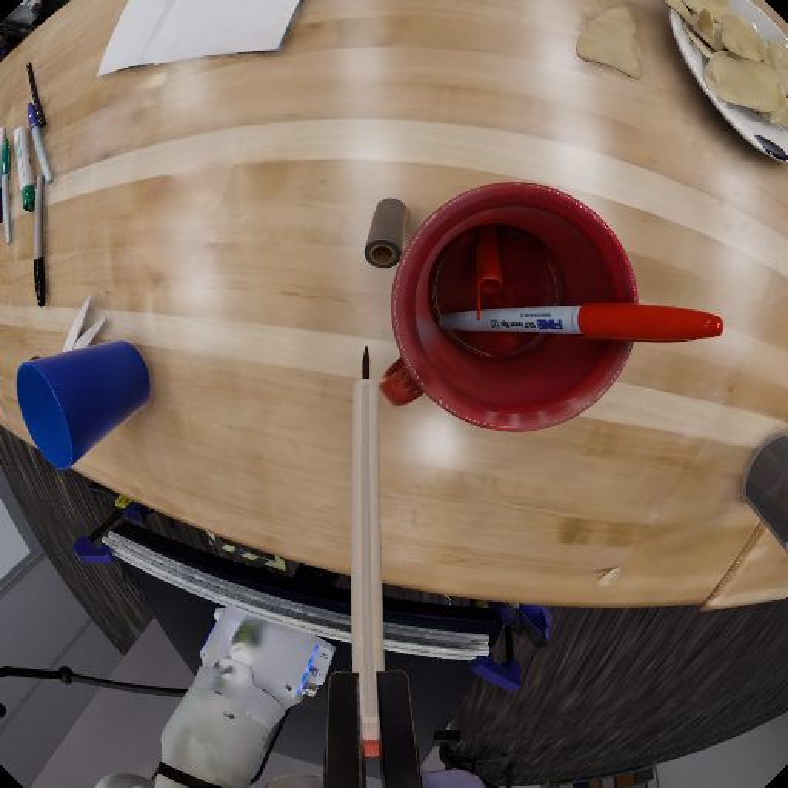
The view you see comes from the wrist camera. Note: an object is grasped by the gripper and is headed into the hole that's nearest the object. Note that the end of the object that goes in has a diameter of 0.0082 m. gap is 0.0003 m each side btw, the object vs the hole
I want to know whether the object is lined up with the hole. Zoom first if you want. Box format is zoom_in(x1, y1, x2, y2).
zoom_in(240, 190, 510, 460)
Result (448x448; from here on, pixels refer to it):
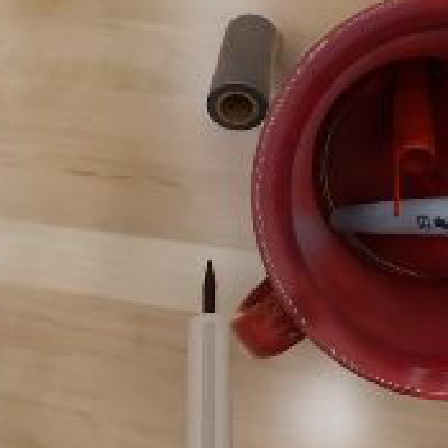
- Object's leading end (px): [209, 259]
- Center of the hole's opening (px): [236, 107]
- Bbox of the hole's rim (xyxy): [219, 94, 254, 120]
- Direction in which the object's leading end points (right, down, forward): [-0.03, -0.86, 0.51]
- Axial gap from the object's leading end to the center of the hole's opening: 50.1 mm
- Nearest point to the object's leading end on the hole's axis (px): [209, 253]
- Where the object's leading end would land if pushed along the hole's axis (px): [236, 113]

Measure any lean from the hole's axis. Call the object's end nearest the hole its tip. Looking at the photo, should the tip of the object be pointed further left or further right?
It should be pointed further right.

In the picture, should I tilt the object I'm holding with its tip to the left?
No
